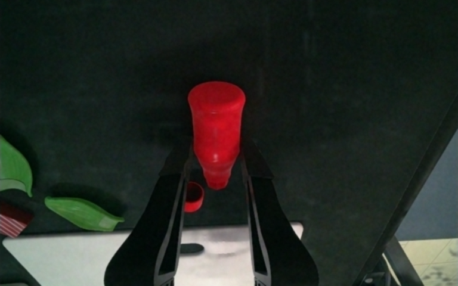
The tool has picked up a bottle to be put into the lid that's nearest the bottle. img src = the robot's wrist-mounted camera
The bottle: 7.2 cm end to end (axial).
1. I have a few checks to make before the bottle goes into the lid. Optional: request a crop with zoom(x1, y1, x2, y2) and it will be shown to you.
zoom(140, 110, 260, 230)
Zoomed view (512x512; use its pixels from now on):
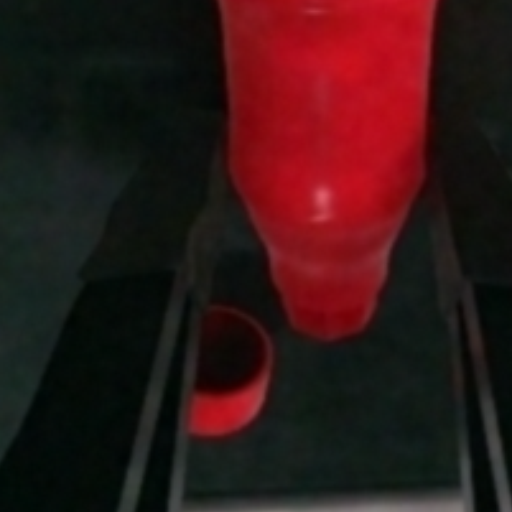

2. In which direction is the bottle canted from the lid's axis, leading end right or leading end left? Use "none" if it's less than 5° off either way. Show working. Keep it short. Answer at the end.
Leading end at [329, 303]
50 mm back along its center line: [328, 64]
If it were straight, that would be at [389, 70]
The difference has a component of 61.4 px left
At about 7.29 px/mm, that's 61.4 / 7.29 = 8.4 mm
Its rear end leans asin(8.4 / 50) = 10° that way, so its leading end points right
=> right

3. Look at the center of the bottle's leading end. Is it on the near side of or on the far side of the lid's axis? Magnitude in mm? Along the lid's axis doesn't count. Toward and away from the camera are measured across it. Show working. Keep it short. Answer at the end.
Leading end at [329, 303], lid at [215, 349]
Gap along the axis ≈ 15.4 mm
Pushed straight in, it lands at [315, 358]
Its miss has a component of 9.7 px to the far side
Scale that way ≈ 4.6 px/mm
Offset = 9.7 / 4.6 = 2.1 mm
=> far side, 2.1 mm

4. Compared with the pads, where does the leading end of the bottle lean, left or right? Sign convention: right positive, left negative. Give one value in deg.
-1

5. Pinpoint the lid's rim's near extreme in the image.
[204, 390]

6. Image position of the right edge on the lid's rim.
[264, 359]

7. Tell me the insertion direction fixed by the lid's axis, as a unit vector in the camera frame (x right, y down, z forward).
[-0.20, 0.75, 0.64]

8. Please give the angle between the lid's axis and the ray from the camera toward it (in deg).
37°
